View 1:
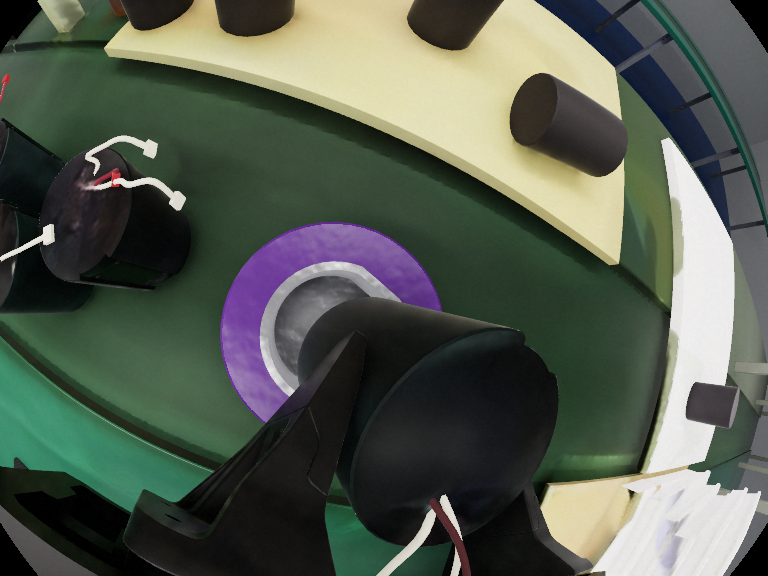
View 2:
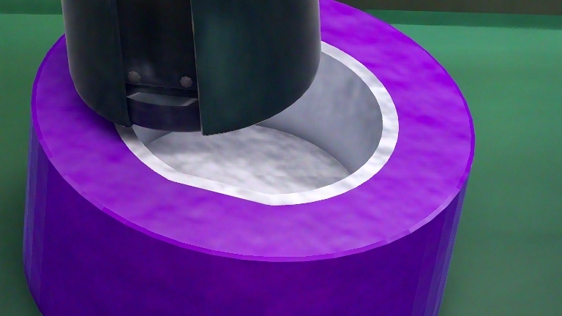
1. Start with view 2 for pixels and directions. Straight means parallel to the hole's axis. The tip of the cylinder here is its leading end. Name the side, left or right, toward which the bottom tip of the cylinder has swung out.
right
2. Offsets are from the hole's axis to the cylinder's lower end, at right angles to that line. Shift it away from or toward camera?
Toward
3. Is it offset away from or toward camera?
Away
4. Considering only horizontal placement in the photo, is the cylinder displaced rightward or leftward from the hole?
It's displaced leftward.
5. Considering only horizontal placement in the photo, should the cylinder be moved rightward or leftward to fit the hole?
It should be moved rightward.
